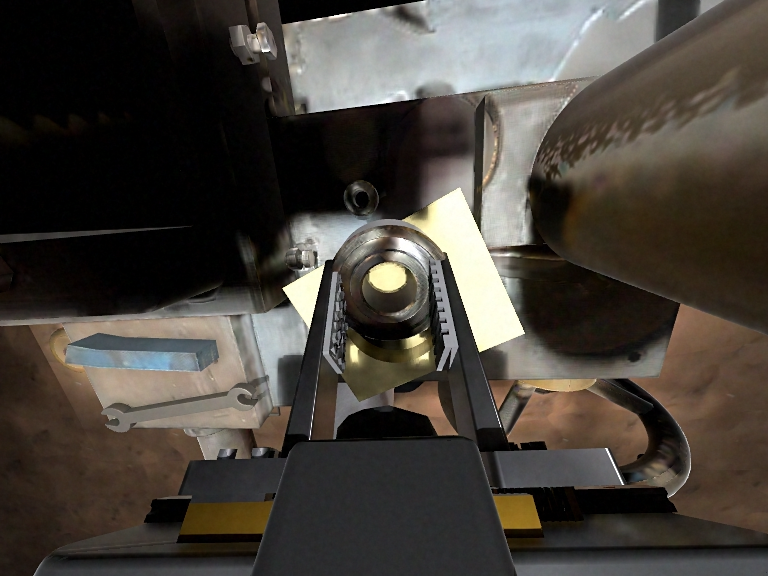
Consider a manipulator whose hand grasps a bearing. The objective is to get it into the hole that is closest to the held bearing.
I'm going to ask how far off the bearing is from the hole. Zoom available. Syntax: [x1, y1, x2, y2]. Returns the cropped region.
[190, 10, 560, 380]
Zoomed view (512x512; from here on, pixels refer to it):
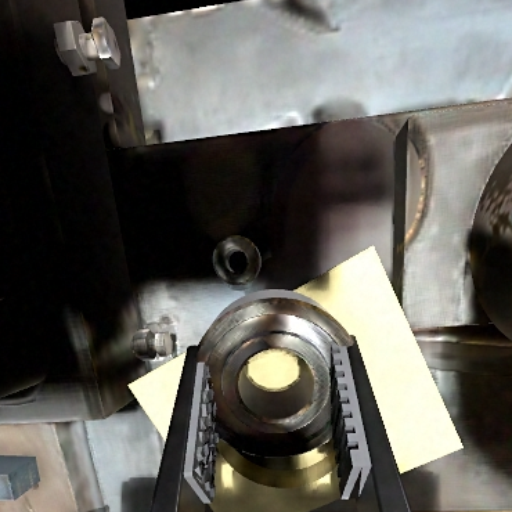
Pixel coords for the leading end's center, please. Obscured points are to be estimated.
(274, 362)
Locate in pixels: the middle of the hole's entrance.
(281, 426)
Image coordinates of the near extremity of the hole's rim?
(292, 356)
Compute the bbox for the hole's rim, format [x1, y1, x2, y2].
[211, 356, 353, 487]
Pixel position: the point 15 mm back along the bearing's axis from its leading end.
(275, 378)
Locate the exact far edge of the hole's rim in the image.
(271, 487)
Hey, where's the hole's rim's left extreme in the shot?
(211, 415)
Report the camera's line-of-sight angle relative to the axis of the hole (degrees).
24
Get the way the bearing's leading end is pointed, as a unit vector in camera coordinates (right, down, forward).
[-0.01, -0.37, 0.93]
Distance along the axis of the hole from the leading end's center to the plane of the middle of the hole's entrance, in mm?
3 mm
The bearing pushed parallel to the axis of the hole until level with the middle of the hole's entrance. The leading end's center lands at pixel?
(274, 360)
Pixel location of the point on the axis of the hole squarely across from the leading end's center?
(281, 429)
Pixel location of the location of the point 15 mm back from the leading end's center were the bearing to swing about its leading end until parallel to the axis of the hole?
(271, 373)
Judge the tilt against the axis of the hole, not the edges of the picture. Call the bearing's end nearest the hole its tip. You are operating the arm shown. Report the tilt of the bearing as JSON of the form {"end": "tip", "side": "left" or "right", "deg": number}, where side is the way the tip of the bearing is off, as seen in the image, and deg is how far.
{"end": "tip", "side": "left", "deg": 5}
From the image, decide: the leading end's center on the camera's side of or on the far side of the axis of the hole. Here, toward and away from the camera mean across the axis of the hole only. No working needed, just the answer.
Camera's side
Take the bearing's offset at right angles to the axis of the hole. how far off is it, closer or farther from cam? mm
closer, 25 mm
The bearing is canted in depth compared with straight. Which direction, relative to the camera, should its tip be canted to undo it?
Away from the camera
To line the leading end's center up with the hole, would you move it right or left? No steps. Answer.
Right
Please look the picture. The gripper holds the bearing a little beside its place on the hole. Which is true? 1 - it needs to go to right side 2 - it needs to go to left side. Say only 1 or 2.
1
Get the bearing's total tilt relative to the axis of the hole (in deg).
7
